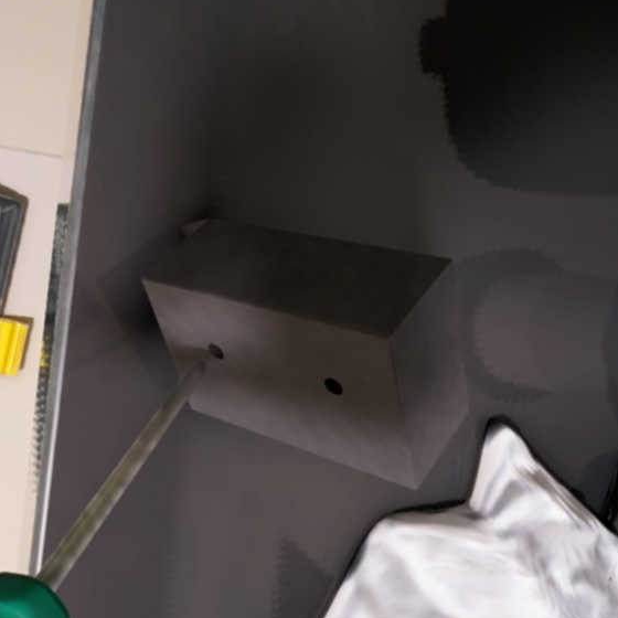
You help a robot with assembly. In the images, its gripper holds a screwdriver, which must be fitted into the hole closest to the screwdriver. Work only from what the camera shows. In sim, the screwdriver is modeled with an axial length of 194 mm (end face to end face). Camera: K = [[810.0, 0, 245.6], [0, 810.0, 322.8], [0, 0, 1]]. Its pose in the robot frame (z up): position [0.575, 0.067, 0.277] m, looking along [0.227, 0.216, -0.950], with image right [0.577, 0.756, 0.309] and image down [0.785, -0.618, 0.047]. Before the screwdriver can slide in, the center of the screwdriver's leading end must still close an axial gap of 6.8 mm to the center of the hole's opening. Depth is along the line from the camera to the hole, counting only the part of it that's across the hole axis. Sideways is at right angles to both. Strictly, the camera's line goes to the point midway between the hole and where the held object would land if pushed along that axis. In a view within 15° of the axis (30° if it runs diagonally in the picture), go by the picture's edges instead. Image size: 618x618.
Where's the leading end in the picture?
(201, 365)

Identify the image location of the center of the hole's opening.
(216, 351)

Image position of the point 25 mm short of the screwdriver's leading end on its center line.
(170, 408)

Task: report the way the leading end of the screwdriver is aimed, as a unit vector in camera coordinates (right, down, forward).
[0.27, -0.40, 0.88]

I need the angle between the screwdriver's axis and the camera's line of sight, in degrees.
33

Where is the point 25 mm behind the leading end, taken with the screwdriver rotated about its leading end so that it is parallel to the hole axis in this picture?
(144, 422)

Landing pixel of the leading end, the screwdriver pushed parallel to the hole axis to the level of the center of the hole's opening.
(215, 351)

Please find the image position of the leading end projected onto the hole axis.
(201, 365)

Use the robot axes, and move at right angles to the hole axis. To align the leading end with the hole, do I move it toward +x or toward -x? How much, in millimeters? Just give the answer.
0.2 mm +x

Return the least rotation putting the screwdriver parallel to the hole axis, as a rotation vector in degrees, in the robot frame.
[28, 1, 2]

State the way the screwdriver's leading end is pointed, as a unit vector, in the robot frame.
[0.04, 0.64, -0.77]

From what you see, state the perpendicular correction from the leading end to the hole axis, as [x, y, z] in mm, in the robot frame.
[0.2, 0.0, 0.1]

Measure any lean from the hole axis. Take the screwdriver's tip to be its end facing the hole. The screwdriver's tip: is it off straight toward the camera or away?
Away, by 28°.

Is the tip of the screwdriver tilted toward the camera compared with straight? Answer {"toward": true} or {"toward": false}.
{"toward": false}
